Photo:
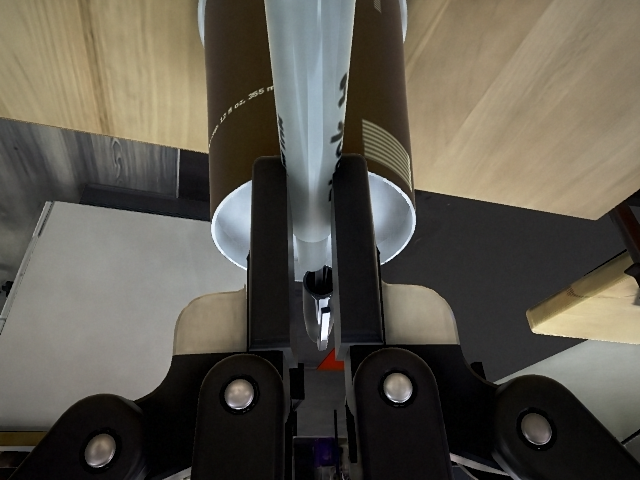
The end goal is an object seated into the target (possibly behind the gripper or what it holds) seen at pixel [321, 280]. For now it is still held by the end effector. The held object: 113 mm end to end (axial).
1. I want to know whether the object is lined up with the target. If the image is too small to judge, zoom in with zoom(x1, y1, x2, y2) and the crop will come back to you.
zoom(250, 210, 400, 360)
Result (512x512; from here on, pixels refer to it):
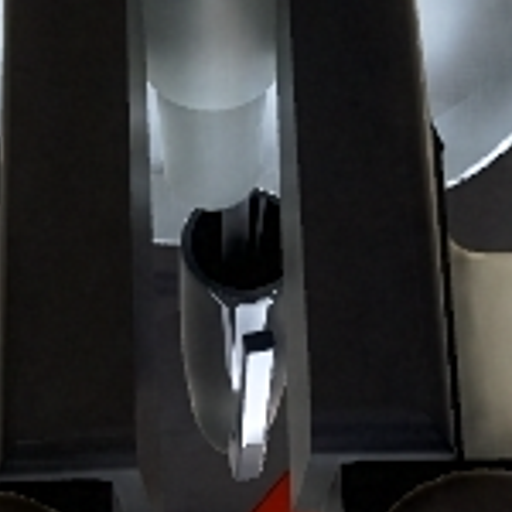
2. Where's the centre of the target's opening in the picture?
[244, 241]
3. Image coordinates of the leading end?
[212, 164]
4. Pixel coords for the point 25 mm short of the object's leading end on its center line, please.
[211, 46]
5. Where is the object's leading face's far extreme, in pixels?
[214, 118]
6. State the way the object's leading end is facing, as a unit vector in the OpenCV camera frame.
[-0.01, 0.39, 0.92]
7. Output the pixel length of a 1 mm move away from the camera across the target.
9.2
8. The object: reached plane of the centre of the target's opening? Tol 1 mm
no
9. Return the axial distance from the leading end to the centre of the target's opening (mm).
10.2 mm
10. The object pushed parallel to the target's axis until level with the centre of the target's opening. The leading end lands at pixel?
[211, 218]
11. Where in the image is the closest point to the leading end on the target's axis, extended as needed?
[248, 187]
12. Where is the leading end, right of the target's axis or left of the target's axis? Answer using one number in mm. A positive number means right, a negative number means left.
-3.3
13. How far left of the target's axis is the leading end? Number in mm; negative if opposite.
3.3
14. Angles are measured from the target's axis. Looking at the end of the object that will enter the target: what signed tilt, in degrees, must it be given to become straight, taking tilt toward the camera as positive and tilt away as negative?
11°
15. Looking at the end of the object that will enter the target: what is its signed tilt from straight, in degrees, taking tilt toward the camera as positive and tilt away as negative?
-11°
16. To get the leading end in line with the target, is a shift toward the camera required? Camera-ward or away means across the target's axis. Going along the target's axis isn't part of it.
yes
